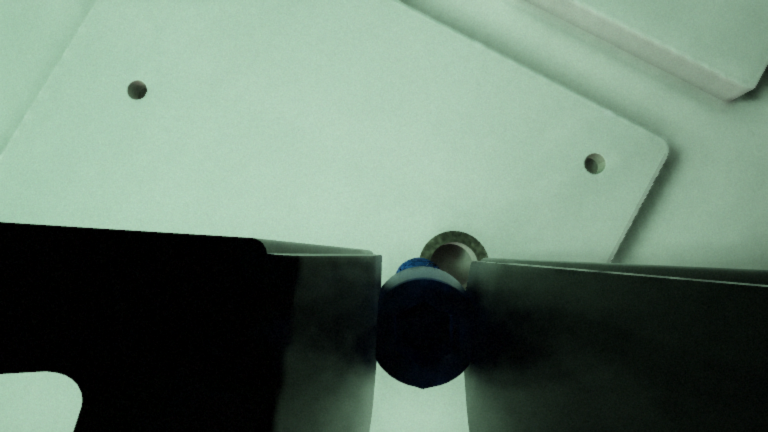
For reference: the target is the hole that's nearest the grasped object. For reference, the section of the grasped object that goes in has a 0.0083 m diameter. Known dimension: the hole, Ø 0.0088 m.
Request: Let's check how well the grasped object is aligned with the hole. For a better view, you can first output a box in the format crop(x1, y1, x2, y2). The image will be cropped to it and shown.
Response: crop(330, 210, 540, 420)
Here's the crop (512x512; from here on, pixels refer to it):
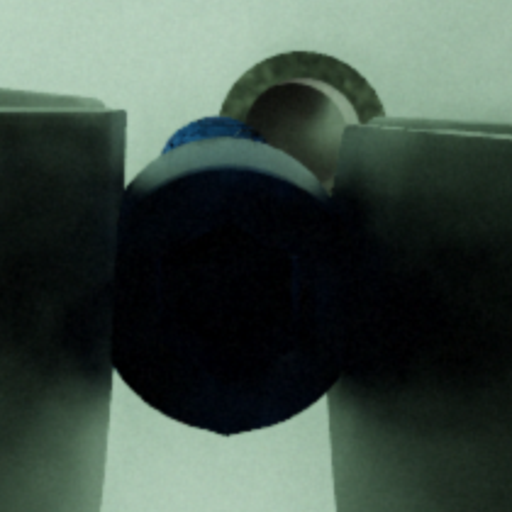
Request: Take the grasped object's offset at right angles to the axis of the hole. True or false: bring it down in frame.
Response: False
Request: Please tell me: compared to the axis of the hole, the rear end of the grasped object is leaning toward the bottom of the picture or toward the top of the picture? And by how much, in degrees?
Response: 10° down
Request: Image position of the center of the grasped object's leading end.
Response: (216, 174)
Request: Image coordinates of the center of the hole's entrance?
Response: (302, 137)
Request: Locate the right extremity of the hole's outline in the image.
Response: (362, 137)
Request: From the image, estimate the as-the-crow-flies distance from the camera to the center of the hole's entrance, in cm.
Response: 9.9 cm
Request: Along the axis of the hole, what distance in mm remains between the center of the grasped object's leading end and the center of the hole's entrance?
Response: Hard to tell from nearly end-on: about 3 to 14 mm. A look from the side would help.
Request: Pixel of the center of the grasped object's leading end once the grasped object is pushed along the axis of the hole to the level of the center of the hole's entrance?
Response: (215, 171)
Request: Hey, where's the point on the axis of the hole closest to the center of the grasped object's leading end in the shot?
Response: (312, 136)
